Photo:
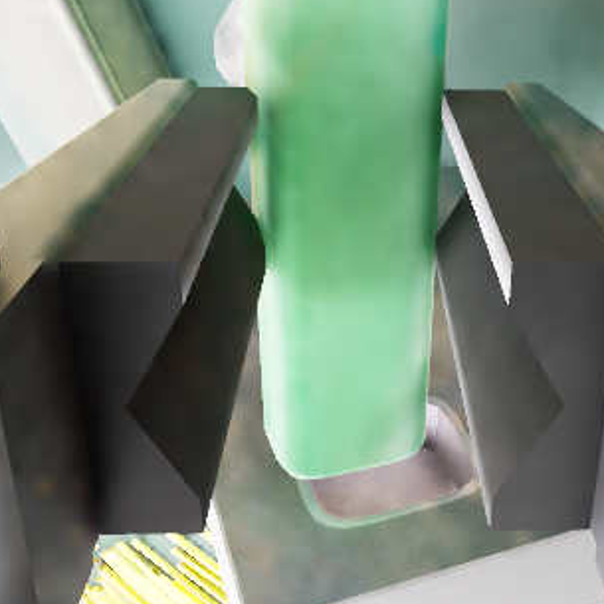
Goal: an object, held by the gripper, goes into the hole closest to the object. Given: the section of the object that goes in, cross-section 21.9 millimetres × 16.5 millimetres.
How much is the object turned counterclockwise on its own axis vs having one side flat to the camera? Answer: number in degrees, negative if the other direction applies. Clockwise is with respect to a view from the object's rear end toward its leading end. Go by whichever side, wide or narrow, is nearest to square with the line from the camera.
+18
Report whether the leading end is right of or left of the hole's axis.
Left
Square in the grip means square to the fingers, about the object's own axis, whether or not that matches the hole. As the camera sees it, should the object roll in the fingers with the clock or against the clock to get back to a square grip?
with the clock
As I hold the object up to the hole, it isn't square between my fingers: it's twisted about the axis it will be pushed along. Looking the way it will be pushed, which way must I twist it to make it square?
Clockwise
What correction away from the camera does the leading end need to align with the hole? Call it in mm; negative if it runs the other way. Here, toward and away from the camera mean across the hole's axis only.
+4.0
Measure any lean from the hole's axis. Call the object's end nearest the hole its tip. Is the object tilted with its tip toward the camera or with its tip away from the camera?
It's tilted 10° with its tip toward the camera.
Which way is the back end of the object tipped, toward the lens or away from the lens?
Away from the lens
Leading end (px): (344, 441)
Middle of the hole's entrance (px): (384, 457)
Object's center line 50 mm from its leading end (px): (343, 107)
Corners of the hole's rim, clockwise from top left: (288, 431), (435, 395), (486, 484), (325, 528)
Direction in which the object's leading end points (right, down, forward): [-0.02, 0.88, 0.48]
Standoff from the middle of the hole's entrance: 7.7 mm
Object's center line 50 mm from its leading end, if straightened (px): (343, 136)
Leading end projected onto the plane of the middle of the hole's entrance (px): (344, 476)
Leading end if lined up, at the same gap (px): (386, 422)
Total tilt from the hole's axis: 10°
